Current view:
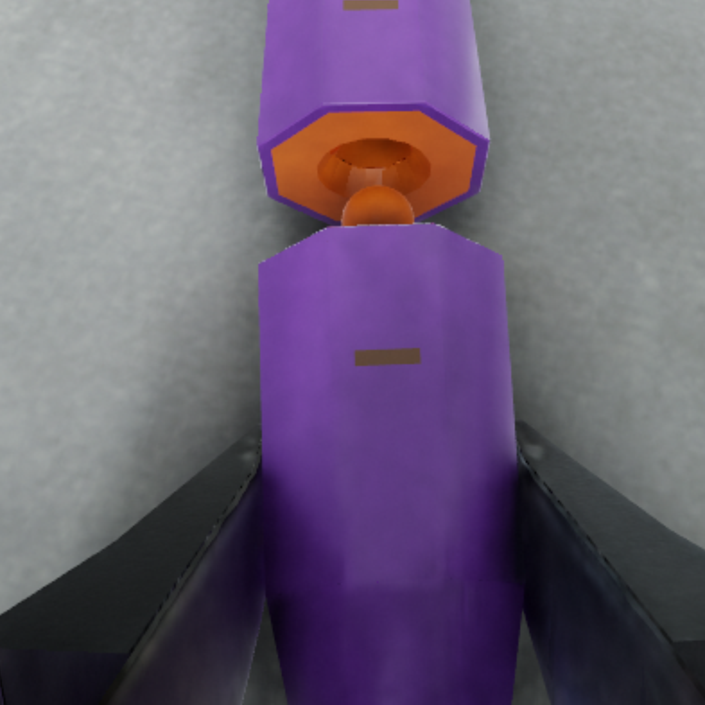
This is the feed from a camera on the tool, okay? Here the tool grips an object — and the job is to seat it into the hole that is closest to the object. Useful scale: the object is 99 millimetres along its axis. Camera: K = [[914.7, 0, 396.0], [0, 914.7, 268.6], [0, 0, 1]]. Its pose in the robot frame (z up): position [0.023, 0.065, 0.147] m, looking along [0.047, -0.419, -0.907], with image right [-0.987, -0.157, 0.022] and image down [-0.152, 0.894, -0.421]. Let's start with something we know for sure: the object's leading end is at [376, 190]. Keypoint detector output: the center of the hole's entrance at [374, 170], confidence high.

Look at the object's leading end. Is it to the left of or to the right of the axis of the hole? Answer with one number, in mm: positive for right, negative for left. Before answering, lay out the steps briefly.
Leading end at [376, 190], hole at [374, 170]
Gap along the axis ≈ 2.5 mm
Pushed straight in, it lands at [376, 176]
Its miss has a component of 1.9 px right
Scale that way ≈ 6.53 px/mm
Offset = 1.9 / 6.53 = 0.3 mm
Answer: 0.3

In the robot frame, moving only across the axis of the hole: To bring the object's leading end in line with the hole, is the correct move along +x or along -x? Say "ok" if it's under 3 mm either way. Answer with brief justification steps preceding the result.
Move right ≈ -0.3 mm, along [-0.98, -0.19, 0.02]
Move to the far side ≈ -1.9 mm, along [-0.02, 0.02, -1.00]
x: -0.3 × -0.98 + -1.9 × -0.02 = 0.3 mm
Answer: ok

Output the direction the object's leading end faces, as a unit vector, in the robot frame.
[0.20, -0.98, -0.01]

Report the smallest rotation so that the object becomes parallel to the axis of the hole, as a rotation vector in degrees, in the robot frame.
[0, 0, -1]

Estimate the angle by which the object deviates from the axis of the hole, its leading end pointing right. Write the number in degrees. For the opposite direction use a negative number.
-1

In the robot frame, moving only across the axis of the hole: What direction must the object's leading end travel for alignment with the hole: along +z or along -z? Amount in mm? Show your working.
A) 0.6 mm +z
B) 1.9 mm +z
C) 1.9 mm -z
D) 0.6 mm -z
Move right ≈ -0.3 mm, along [-0.98, -0.19, 0.02]
Move to the far side ≈ -1.9 mm, along [-0.02, 0.02, -1.00]
z: -0.3 × 0.02 + -1.9 × -1.0 = 1.9 mm
Answer: B

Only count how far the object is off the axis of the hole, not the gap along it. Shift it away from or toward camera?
Toward

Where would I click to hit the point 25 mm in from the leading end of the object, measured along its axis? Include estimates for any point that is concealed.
[383, 343]

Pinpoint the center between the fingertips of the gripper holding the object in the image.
[386, 453]

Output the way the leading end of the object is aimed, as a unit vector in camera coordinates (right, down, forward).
[-0.05, -0.90, 0.43]

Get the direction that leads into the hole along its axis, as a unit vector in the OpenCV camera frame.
[-0.04, -0.90, 0.44]

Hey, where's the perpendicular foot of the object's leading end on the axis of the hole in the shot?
[374, 184]
